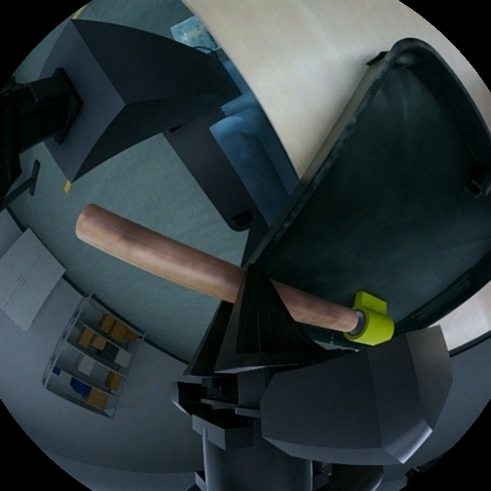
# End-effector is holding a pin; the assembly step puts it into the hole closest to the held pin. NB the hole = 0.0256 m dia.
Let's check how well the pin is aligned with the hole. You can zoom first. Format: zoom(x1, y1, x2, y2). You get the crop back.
zoom(280, 250, 400, 370)
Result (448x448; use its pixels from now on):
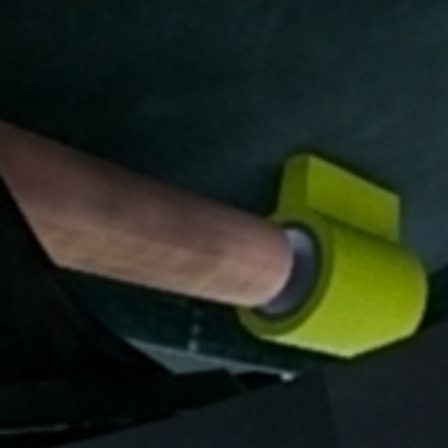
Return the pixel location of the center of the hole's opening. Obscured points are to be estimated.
x=281, y=271
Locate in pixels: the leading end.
x=260, y=263
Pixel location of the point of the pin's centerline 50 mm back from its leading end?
x=139, y=229
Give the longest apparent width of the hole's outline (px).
87 px
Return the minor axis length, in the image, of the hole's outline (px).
59 px
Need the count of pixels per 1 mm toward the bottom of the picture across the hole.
3.4
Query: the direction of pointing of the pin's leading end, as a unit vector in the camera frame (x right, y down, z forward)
[0.87, 0.38, 0.31]
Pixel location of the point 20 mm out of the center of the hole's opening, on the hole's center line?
x=238, y=256
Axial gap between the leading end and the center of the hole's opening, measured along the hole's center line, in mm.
18.7 mm
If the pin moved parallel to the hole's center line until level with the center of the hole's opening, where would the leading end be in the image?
x=300, y=277
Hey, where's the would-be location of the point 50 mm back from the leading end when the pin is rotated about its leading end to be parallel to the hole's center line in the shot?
x=124, y=217
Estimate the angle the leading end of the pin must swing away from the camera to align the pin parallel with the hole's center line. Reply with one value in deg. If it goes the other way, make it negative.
-8
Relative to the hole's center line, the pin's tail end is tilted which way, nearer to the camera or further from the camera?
Nearer
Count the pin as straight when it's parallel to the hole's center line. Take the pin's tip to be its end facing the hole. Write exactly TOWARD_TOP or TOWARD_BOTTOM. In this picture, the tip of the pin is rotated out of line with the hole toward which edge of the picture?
TOWARD_TOP
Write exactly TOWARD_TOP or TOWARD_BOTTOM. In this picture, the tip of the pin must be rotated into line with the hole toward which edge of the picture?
TOWARD_BOTTOM
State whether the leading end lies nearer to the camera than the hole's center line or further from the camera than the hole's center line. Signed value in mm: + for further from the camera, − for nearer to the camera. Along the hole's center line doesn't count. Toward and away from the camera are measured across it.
-8.3
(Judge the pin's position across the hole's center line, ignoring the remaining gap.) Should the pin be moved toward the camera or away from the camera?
away from the camera
